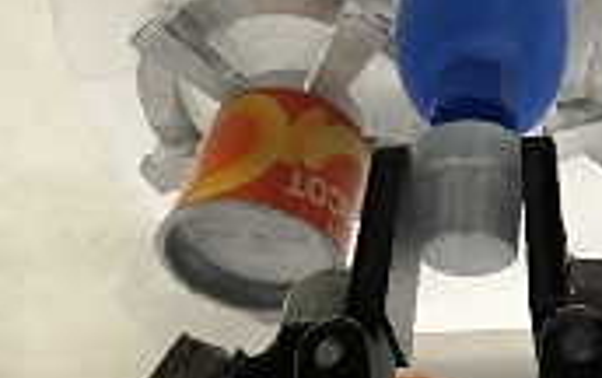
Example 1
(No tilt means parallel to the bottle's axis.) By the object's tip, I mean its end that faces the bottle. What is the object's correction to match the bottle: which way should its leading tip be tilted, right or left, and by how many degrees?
Right, 3 degrees

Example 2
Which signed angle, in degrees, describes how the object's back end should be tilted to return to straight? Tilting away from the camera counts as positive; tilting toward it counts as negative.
-10°

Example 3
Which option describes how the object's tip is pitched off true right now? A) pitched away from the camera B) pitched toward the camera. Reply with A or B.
B
